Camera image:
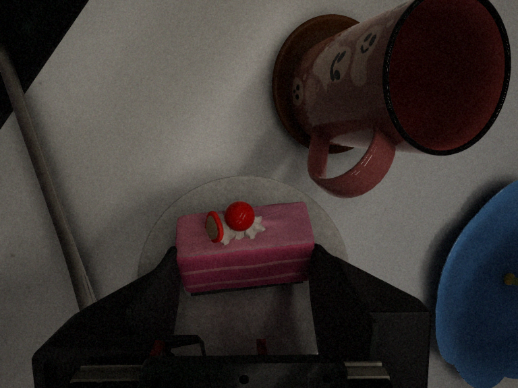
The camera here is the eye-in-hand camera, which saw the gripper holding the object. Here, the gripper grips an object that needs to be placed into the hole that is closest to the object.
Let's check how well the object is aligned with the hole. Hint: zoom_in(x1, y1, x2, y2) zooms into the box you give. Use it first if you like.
zoom_in(120, 148, 360, 388)
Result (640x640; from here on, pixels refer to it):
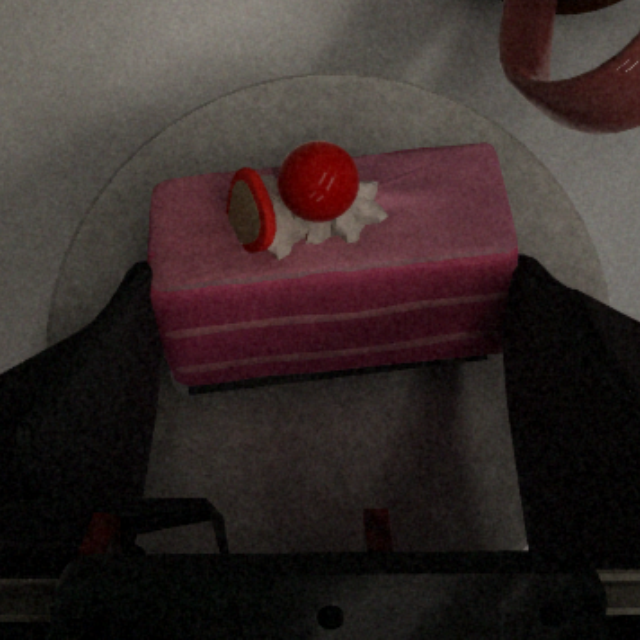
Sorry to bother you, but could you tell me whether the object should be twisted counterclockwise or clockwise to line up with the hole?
Counterclockwise
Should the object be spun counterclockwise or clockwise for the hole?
Counterclockwise
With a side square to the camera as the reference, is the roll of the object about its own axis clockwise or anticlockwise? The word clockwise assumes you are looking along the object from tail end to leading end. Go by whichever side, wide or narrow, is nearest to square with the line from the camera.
Clockwise
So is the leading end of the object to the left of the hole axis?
No
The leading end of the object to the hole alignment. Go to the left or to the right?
Left
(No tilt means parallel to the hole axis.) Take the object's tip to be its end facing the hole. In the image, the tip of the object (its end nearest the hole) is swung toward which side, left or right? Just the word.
right
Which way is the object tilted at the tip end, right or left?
Right
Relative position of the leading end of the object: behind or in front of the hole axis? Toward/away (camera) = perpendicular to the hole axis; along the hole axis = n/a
In front
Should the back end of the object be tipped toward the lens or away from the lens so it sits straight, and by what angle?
Toward the lens, 11°
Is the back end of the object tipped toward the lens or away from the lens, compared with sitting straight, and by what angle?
Away from the lens, 11°
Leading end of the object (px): (335, 310)
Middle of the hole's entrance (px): (331, 307)
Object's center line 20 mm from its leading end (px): (328, 258)
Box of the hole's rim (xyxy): [162, 220, 509, 407]
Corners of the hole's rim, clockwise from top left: (162, 263), (478, 220), (509, 356), (169, 407)
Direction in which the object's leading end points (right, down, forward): [0.04, 0.65, 0.76]
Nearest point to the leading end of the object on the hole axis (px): (330, 300)
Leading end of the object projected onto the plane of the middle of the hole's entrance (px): (336, 317)
